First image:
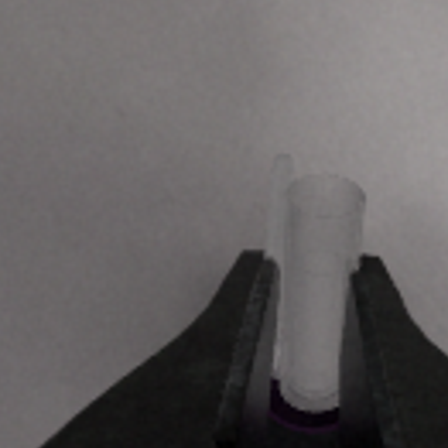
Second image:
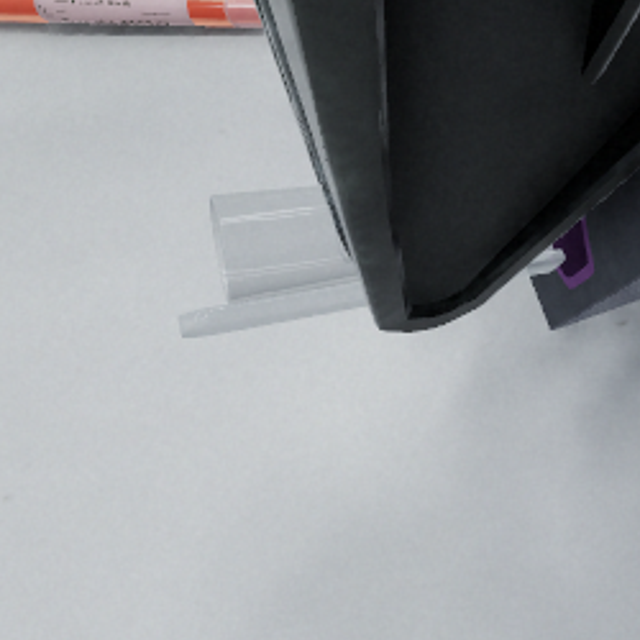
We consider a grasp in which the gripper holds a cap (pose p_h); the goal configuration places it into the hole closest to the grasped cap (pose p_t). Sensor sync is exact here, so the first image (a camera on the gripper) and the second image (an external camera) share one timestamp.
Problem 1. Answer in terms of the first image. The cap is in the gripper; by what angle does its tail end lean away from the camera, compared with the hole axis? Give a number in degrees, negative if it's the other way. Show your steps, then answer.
If it were straight, the cap would be seen about 50° from end-on
It's seen about 46° from end-on
Its tail end leans 50 - 46 = 4° nearer to the camera, so its leading end points further from the camera
=> -4
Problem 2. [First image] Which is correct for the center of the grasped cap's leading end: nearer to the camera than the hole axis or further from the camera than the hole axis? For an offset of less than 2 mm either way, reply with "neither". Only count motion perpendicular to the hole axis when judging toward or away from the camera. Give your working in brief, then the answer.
The first image: leading end at [304, 384], hole at [301, 395]
The second image: leading end at [540, 217], hole at [554, 214]
Let g be the gap along the axis, d the offset away from the first image's camera, and s the offset to the right in the first image
s ≈ 0.5 mm
In the first image it looks 1.9 mm out along the axis: 0.76 g + 0.65 d = 1.9
In the second image it looks 0.0 mm across the axis (down is positive): 0.64 d - 0.76 s = 0.0
Solving: g = 2.0 mm, d = 0.6 mm
=> neither
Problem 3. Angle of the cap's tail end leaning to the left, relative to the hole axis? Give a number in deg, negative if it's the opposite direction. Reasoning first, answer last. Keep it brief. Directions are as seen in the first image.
Leading end at [304, 384]
30 mm back along its center line: [312, 243]
If it were straight, that would be at [309, 235]
The difference has a component of 3.0 px to the right
At about 6.52 px/mm, that's 3.0 / 6.52 = 0.5 mm
Its tail end leans asin(0.5 / 30) = 1° that way, so its leading end points to the left
=> -1
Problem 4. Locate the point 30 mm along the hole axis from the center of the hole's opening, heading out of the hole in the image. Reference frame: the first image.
[306, 247]
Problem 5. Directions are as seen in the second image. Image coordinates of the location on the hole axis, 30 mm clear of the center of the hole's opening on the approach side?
[338, 263]
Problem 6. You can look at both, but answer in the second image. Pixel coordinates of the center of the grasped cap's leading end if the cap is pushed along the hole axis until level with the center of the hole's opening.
[551, 215]
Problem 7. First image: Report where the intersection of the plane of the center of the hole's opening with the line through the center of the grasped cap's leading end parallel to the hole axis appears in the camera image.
[303, 393]
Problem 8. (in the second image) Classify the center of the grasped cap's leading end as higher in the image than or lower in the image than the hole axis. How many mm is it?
0.0 mm
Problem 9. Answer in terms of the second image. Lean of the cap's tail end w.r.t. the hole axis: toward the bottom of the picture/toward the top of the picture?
up
